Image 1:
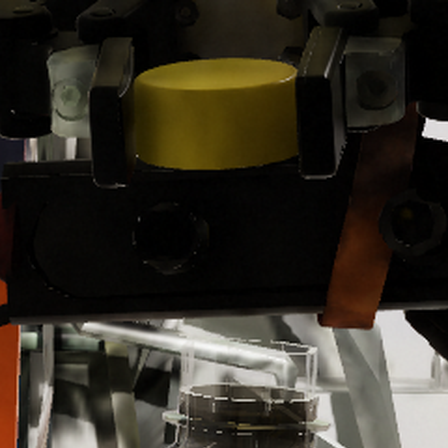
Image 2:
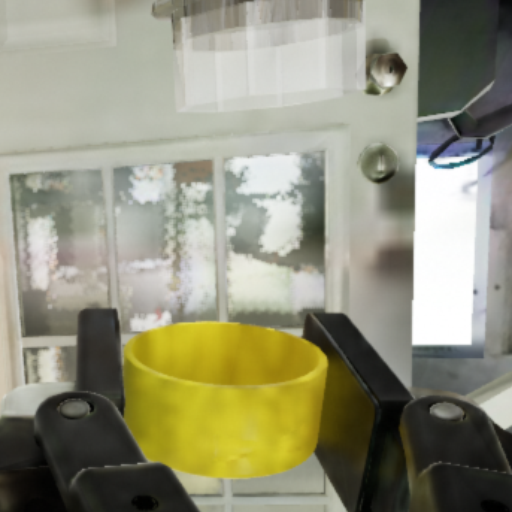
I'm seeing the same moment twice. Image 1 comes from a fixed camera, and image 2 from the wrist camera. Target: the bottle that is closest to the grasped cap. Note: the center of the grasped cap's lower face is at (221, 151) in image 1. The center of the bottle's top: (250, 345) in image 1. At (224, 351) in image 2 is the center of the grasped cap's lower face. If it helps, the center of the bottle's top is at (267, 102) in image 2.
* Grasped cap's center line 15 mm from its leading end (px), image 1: (217, 79)
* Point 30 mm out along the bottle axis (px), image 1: (256, 200)
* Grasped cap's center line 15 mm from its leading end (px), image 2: (217, 431)
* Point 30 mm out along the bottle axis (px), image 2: (271, 292)
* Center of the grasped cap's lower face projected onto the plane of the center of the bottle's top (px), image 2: (216, 108)
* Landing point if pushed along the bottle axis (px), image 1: (213, 346)

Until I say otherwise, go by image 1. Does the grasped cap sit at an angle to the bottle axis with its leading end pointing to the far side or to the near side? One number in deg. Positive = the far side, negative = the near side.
+9

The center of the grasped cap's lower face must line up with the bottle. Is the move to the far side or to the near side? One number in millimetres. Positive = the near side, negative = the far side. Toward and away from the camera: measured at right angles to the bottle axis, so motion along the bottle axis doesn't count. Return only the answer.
-3

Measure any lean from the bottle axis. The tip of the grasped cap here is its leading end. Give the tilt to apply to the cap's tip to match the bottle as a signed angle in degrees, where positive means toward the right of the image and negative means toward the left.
-5°

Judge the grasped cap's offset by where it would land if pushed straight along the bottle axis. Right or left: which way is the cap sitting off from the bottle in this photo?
left

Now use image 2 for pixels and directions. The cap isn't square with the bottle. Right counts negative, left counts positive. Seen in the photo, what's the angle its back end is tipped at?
6°
